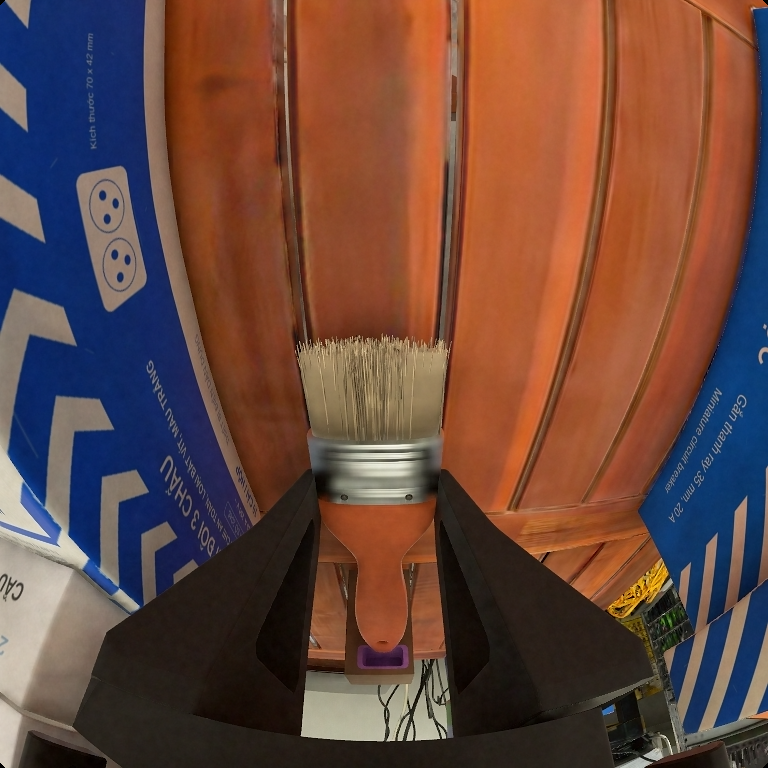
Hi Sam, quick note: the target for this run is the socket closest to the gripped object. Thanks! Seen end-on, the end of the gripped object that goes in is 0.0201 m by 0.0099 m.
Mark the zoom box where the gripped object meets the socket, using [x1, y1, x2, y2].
[340, 590, 440, 690]
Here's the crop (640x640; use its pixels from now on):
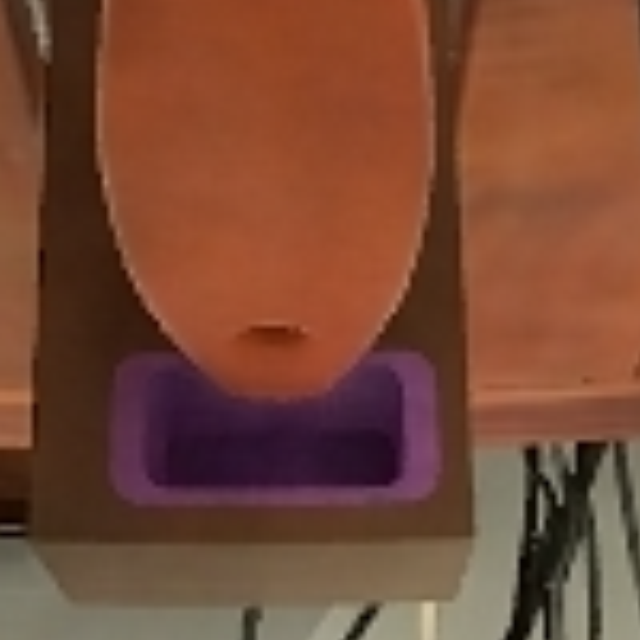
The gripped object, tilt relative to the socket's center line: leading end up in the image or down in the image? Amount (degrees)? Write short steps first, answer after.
Leading end at (276, 365)
50 mm back along its center line: (264, 80)
If it were straight, that would be at (260, 182)
The difference has a component of 104.9 px up in the image
At about 13.95 px/mm, that's 104.9 / 13.95 = 7.5 mm
Its rear end leans asin(7.5 / 50) = 9° that way, so its leading end points down in the image
Answer: 9° down
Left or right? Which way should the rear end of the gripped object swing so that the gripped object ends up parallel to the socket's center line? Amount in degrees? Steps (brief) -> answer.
Leading end at (276, 365)
50 mm back along its center line: (264, 80)
If it were straight, that would be at (260, 182)
The difference has a component of 3.1 px right
At about 15.78 px/mm, that's 3.1 / 15.78 = 0.2 mm
Its rear end leans asin(0.2 / 50) = 0° that way
Answer: 0°
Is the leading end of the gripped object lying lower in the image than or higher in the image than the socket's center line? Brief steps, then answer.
Leading end at (276, 365), socket at (274, 428)
Gap along the axis ≈ 5.8 mm
Pushed straight in, it lands at (278, 381)
Its miss has a component of 47.0 px up in the image
Scale that way ≈ 10.92 px/mm
Offset = 47.0 / 10.92 = 4.3 mm
Answer: higher
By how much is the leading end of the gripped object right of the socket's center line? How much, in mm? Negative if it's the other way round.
0.3
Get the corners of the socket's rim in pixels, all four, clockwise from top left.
(145, 368), (402, 365), (407, 485), (143, 488)
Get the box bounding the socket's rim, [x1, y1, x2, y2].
[143, 365, 407, 488]
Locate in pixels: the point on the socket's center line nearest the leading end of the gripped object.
(272, 413)
